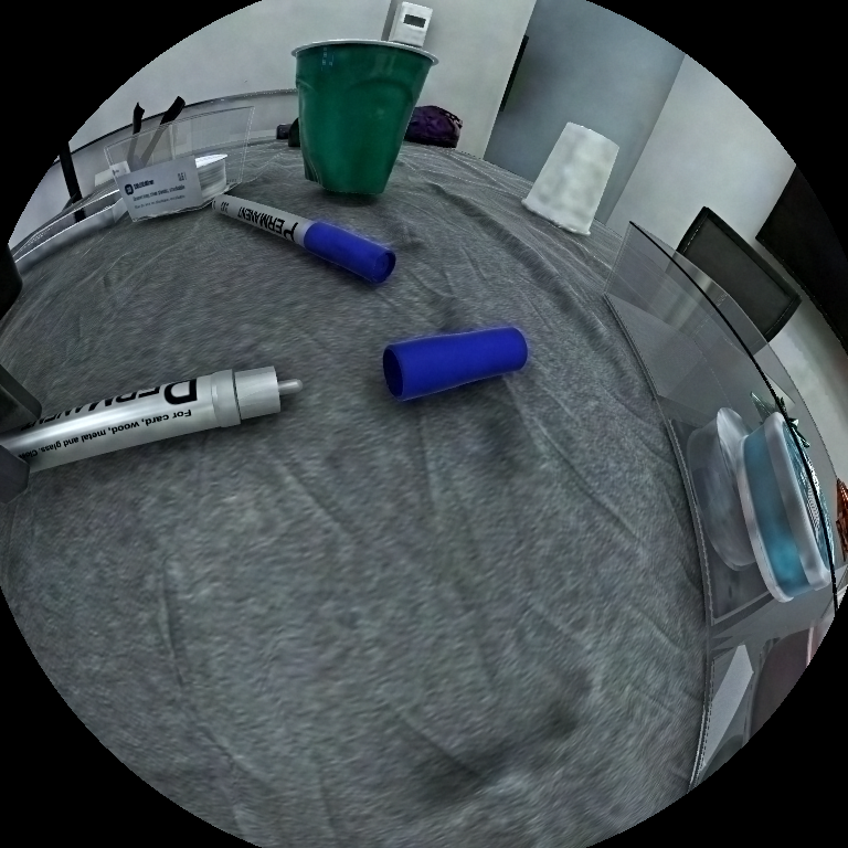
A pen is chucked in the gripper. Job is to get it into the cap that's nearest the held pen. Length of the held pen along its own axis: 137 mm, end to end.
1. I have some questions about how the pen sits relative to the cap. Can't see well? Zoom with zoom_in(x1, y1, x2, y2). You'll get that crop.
zoom_in(90, 180, 440, 530)
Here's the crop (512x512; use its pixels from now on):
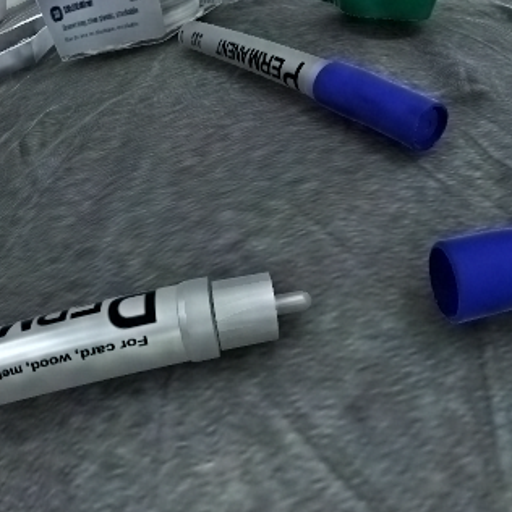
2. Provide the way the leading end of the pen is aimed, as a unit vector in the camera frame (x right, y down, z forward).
[0.84, -0.19, 0.51]
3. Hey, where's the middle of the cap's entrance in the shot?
[443, 283]
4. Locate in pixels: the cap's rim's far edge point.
[431, 285]
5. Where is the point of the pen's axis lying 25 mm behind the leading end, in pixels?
[184, 322]
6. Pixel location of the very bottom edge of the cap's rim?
[451, 318]
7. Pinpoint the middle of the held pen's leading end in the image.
[311, 299]
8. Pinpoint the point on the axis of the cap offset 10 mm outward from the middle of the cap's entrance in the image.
[394, 294]
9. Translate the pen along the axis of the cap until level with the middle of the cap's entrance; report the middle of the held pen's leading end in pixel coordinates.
[429, 270]
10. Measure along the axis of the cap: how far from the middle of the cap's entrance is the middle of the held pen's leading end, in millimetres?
24.9 mm
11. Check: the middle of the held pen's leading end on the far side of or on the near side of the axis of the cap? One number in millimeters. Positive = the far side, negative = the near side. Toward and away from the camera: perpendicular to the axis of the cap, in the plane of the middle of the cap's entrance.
6.4
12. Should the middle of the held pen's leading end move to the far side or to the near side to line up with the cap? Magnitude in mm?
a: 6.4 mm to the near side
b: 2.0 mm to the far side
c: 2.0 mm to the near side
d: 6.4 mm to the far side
a
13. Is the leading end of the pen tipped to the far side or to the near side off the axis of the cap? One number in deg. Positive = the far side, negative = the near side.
7
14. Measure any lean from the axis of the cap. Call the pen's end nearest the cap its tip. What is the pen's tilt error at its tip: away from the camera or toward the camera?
The tip is off by 7° away from the camera.
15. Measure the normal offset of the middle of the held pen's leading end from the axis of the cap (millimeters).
7.1
